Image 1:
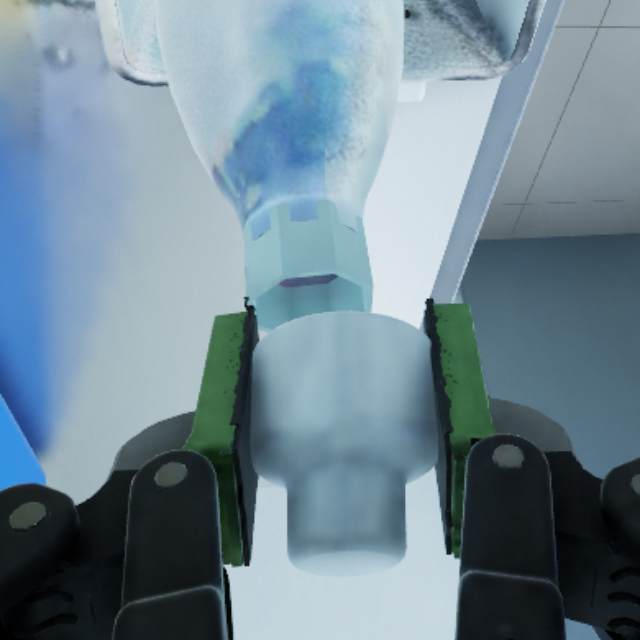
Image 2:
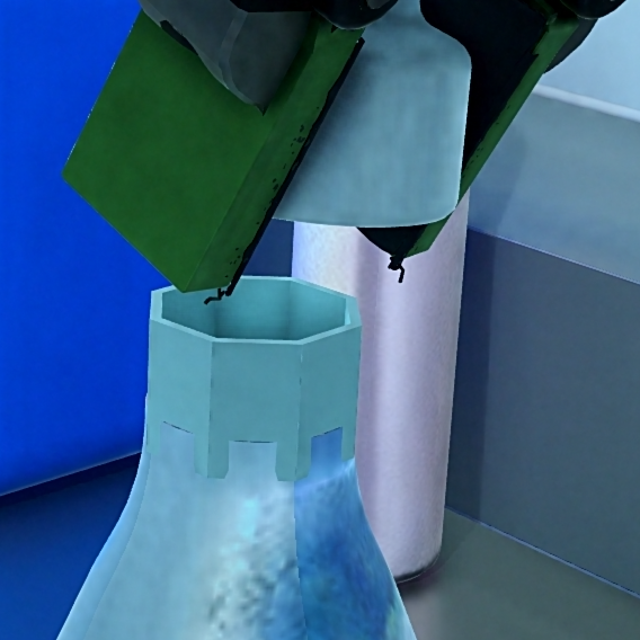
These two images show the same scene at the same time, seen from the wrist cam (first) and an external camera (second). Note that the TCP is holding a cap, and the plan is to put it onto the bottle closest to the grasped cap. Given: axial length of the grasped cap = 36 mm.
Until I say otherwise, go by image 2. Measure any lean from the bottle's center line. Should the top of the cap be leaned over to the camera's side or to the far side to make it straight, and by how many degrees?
To the camera's side, 5 degrees.
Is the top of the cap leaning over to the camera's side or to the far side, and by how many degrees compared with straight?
To the far side, 5 degrees.
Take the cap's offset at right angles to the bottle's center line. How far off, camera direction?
13 mm too close to the camera.
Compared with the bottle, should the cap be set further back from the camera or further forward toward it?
Further back
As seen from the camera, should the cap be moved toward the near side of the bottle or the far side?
far
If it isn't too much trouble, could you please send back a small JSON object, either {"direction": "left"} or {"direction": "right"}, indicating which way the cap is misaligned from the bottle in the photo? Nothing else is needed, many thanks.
{"direction": "right"}
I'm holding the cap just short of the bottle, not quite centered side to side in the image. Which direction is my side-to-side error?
Rightward.
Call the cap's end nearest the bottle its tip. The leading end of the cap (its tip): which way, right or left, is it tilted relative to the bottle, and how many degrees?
Left, 3°
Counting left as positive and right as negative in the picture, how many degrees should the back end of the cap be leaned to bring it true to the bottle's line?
3°
